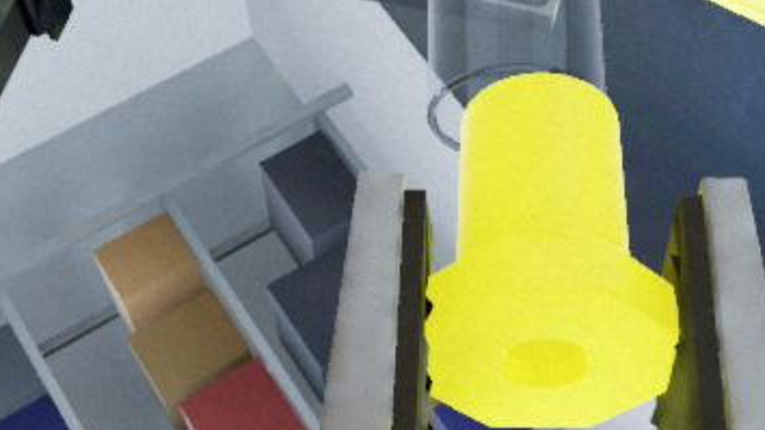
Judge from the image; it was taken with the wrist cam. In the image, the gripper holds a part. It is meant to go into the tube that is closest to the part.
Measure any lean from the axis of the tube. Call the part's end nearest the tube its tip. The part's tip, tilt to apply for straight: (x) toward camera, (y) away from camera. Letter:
x
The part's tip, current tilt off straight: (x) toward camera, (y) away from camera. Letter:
y
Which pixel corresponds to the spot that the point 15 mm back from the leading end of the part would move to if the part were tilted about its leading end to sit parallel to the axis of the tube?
x=545, y=256
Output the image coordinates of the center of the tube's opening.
x=517, y=118
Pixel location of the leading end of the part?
x=539, y=124
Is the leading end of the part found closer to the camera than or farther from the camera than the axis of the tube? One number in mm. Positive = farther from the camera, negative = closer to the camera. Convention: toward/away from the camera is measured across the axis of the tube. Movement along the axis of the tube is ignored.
-3.1
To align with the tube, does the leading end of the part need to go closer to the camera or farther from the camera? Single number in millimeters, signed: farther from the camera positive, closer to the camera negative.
3.1
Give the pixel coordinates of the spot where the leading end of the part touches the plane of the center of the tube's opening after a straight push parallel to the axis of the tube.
x=539, y=101
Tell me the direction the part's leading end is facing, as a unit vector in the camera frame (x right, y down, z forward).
[-0.02, -0.75, 0.66]
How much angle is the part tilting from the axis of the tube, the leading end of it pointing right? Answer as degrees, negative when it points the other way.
0.9
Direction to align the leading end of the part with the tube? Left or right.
left
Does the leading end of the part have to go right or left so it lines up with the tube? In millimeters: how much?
2.3 mm left
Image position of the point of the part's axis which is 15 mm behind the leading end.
x=542, y=242
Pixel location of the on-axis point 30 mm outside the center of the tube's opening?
x=526, y=389
